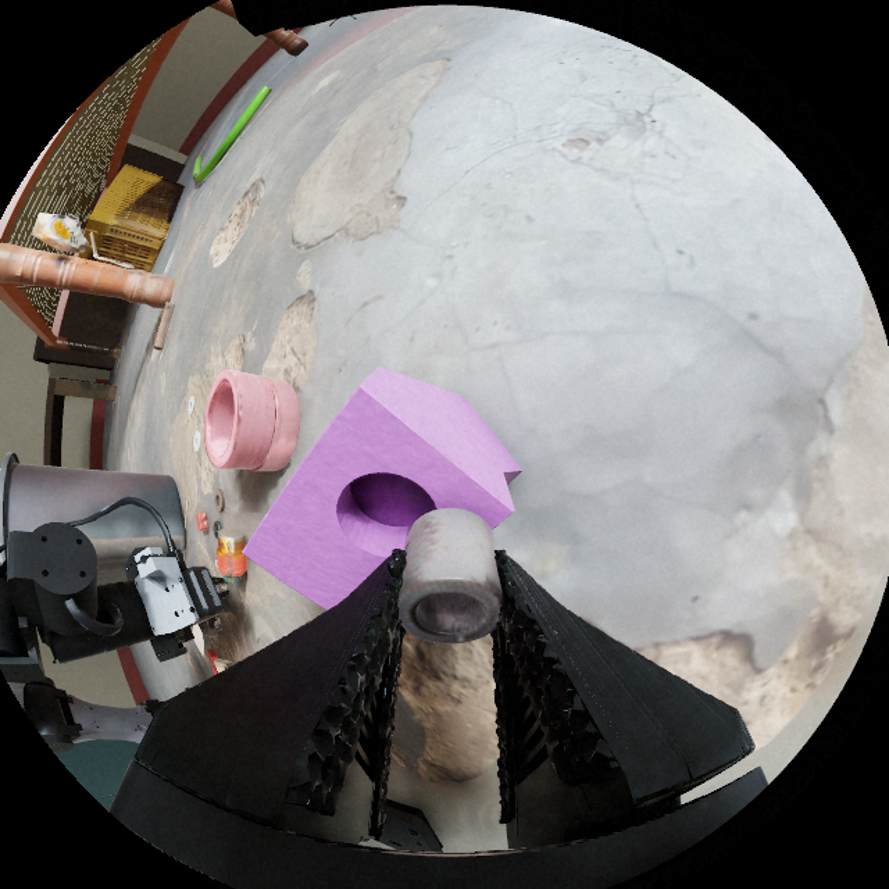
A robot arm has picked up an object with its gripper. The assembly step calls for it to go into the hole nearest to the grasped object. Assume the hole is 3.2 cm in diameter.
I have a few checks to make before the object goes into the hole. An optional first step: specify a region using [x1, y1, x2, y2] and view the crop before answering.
[290, 380, 610, 700]
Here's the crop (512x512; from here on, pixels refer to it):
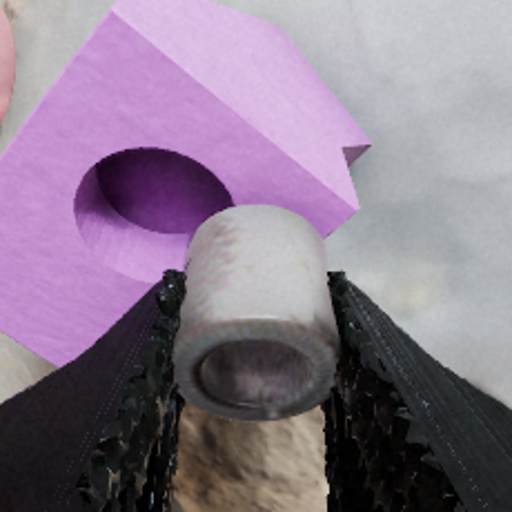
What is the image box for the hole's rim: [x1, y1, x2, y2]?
[74, 147, 237, 283]
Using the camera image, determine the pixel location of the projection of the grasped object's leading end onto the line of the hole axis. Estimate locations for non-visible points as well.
[153, 224]
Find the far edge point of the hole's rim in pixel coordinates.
[150, 282]
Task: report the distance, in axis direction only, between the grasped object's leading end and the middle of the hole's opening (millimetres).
1.1 mm
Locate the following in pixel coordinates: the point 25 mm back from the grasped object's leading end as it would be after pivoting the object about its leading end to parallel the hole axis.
[257, 355]
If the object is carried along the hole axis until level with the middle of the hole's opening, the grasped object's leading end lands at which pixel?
[256, 256]
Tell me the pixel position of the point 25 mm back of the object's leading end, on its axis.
[256, 357]
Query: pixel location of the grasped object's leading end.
[256, 260]
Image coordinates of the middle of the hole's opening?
[154, 221]
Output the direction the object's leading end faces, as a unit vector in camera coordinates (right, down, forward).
[0.01, -0.40, 0.92]
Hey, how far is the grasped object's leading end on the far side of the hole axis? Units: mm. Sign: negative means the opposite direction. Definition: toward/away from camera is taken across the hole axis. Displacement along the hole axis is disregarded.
5.5
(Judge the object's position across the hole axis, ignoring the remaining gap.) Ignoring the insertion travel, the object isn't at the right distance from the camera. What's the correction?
Bring it closer to the camera.
